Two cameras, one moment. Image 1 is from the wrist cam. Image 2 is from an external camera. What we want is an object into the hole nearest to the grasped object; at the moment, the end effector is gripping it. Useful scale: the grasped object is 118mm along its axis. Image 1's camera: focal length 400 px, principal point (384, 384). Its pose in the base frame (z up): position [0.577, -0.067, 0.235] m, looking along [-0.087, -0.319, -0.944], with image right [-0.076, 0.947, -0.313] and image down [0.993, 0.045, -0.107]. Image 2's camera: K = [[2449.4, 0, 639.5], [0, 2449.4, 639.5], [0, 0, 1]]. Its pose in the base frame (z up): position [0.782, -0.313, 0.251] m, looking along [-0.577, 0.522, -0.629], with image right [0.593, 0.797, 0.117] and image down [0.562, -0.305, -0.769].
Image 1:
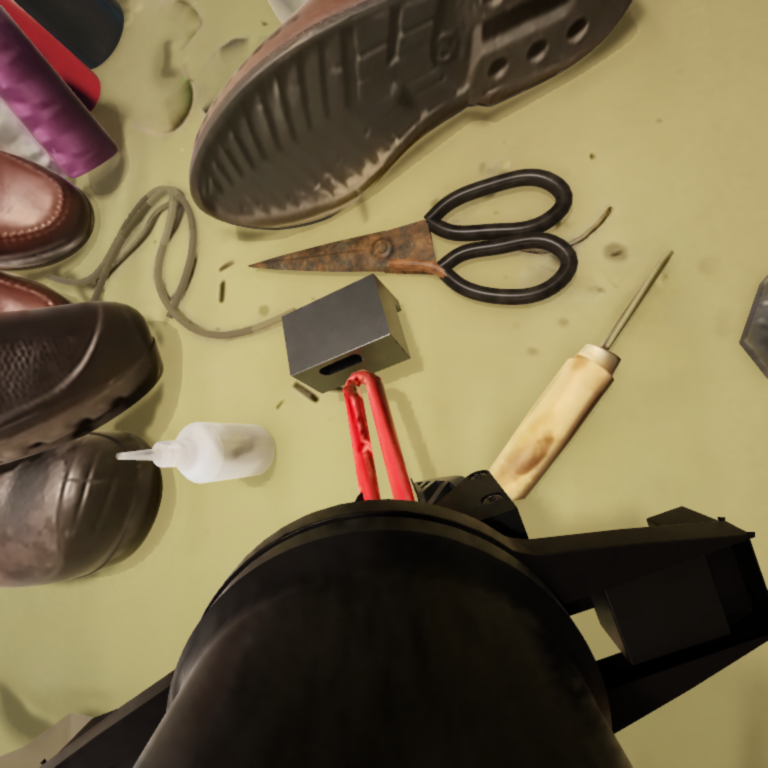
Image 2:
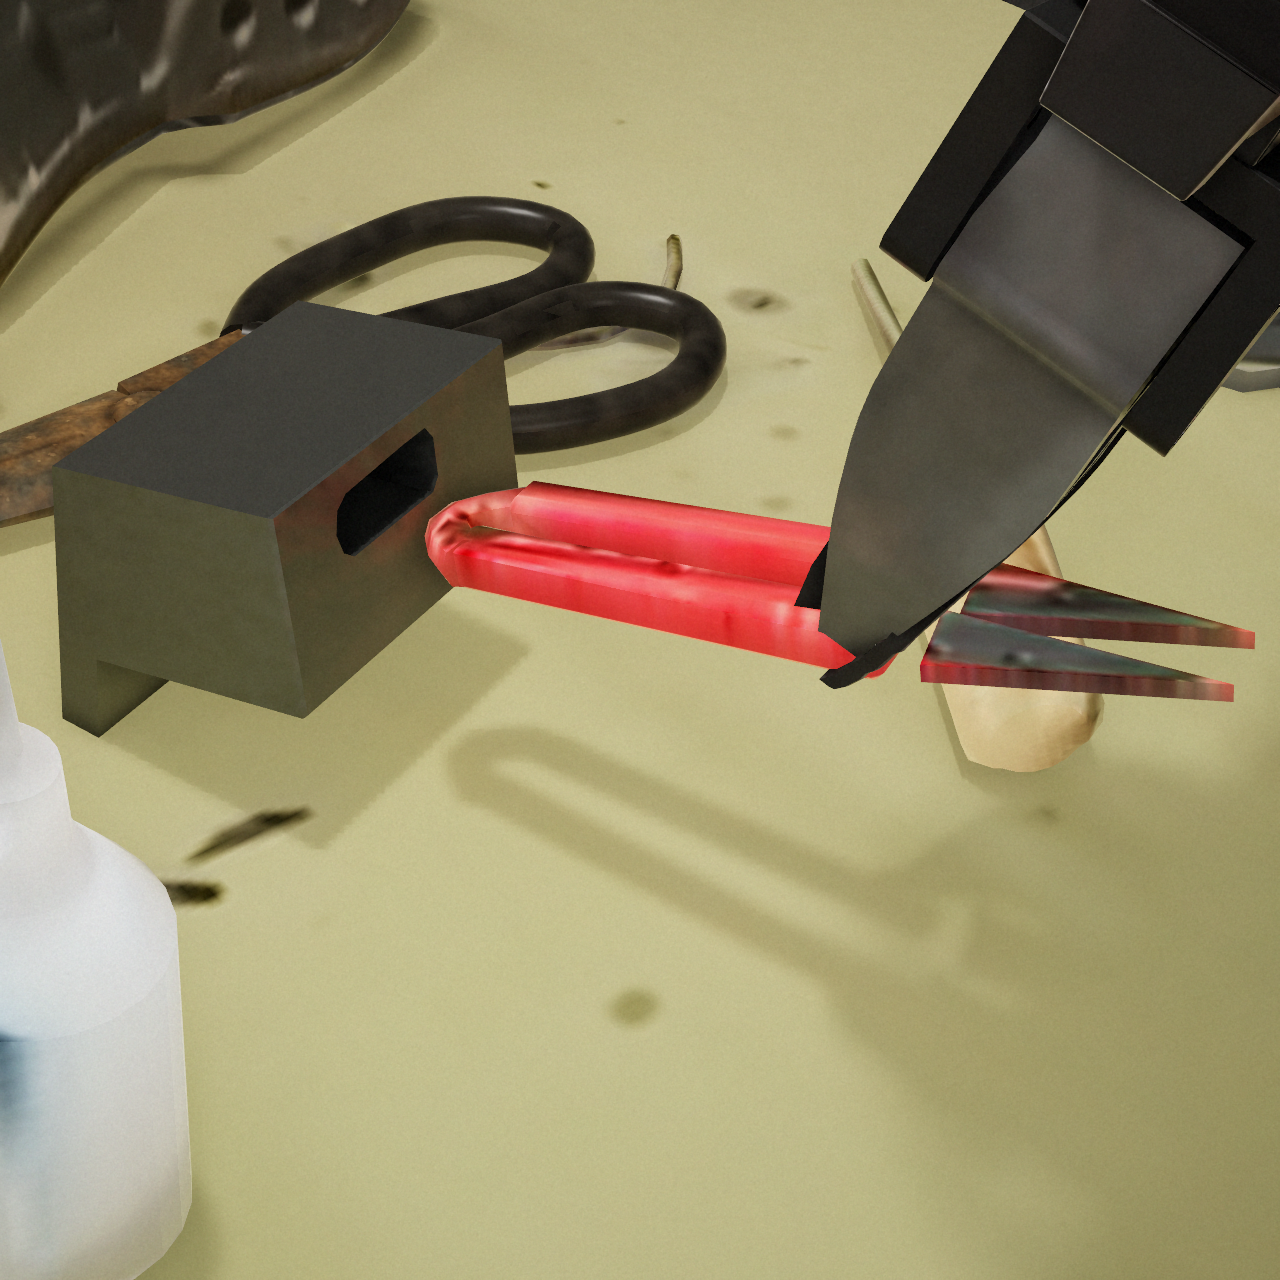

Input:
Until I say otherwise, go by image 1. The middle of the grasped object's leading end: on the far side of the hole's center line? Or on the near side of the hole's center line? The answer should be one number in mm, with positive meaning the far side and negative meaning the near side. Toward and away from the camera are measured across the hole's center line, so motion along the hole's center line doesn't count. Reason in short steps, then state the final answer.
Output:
Image 1: leading end at (358, 371), hole at (340, 365)
Image 2: leading end at (436, 526), hole at (387, 493)
Let g be the gap along the axis, d the offset away from image 1's camera, and s the offset to the right in image 1
s ≈ 8.5 mm
In image 1 it looks 5.2 mm out along the axis: 0.88 g + 0.47 d - 0.01 s = 5.2
In image 2 it looks 3.0 mm across the axis (down is positive): 0.97 d - 0.24 s = 3.0
Solving: g = 3.2 mm, d = 5.2 mm
Answer: 5.2
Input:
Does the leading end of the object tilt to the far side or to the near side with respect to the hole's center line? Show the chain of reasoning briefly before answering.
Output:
If it were straight, the object would be seen about 63° from end-on
It's seen about 61° from end-on
Its back end leans 63 - 61 = 2° to the near side, so its leading end points to the far side
Answer: far side
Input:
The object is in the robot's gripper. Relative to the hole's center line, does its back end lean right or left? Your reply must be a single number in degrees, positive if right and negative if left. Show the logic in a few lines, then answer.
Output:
Leading end at (358, 371)
50 mm back along its center line: (376, 461)
If it were straight, that would be at (379, 462)
The difference has a component of 2.6 px left
At about 2.09 px/mm, that's 2.6 / 2.09 = 1.2 mm
Its back end leans asin(1.2 / 50) = 1° that way, so its leading end points right
Answer: -1
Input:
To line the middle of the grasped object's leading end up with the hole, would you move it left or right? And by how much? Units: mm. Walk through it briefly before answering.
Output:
Leading end at (358, 371), hole at (340, 365)
Gap along the axis ≈ 3.2 mm
Pushed straight in, it lands at (357, 366)
Its miss has a component of 16.1 px right
Scale that way ≈ 1.89 px/mm
Offset = 16.1 / 1.89 = 8.5 mm
Answer: 8.5 mm left
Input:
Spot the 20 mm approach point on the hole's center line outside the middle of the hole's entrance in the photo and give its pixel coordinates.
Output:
(347, 399)
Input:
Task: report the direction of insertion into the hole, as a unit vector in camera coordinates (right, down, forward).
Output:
[-0.23, -0.88, 0.41]
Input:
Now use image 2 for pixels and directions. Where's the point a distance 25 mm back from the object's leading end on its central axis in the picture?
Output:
(583, 554)
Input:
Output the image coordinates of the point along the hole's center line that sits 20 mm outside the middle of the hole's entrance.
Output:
(506, 521)
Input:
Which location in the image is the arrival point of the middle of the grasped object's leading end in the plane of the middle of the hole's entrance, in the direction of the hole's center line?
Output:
(418, 522)
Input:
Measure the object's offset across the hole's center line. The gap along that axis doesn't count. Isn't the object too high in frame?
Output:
No
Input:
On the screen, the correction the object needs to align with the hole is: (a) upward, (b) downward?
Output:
(a) upward
